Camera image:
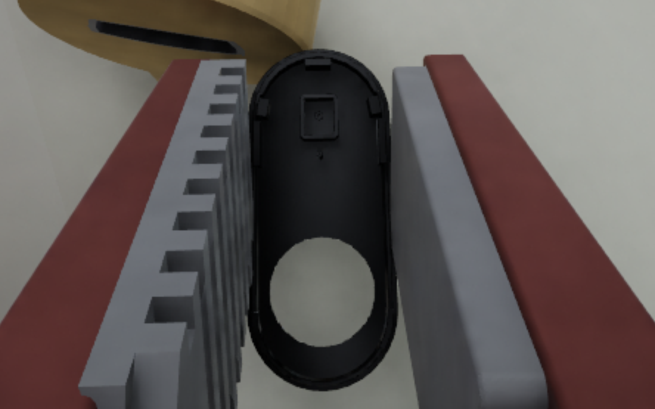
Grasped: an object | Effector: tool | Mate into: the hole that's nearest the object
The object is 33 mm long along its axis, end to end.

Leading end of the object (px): (317, 48)
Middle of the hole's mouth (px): (166, 38)
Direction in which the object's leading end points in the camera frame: [-0.02, -0.97, 0.26]
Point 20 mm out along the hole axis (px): (122, 221)
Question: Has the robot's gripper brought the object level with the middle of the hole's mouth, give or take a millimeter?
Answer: Yes
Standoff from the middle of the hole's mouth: 0.2 mm
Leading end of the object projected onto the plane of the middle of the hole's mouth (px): (318, 46)
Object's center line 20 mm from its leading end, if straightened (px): (283, 245)
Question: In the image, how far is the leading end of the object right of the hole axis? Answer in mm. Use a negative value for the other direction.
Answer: 15.9
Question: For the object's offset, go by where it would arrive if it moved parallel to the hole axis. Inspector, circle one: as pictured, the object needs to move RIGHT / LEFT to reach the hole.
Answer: Left
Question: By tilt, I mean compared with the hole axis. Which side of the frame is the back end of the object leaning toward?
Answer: Right
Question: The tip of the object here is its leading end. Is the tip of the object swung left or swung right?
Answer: It's swung left.
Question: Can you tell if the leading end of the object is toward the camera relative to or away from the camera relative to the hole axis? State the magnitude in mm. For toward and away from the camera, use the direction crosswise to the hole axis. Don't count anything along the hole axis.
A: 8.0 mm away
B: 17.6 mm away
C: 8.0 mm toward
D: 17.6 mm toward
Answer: C
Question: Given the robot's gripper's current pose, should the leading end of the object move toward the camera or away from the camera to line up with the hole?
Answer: Away
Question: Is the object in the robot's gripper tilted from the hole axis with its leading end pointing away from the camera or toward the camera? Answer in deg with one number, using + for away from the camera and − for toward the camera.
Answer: -2
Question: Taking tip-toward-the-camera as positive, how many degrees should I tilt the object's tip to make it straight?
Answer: -2 degrees
